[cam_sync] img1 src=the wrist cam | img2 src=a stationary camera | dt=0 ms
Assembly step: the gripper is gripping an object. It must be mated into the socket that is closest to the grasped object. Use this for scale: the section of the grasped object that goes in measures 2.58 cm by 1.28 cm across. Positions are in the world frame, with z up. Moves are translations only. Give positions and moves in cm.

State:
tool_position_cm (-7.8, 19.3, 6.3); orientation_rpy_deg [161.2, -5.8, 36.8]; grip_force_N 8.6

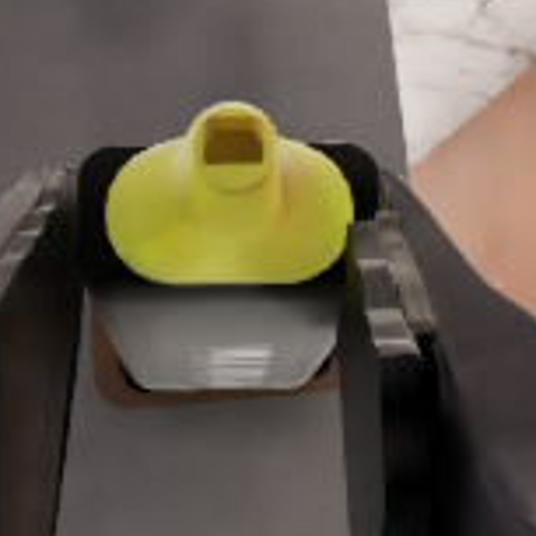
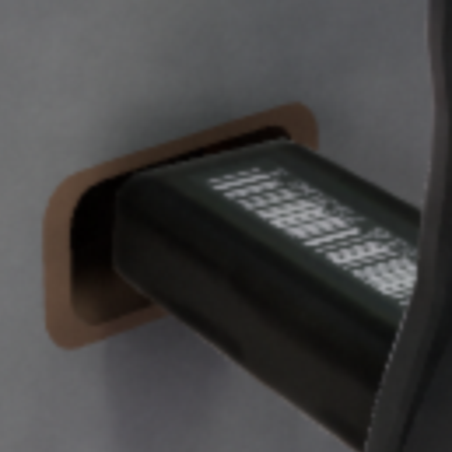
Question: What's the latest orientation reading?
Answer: [161.2, -5.8, 36.8]
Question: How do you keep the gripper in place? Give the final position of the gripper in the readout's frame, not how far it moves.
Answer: (-7.8, 19.3, 6.3)
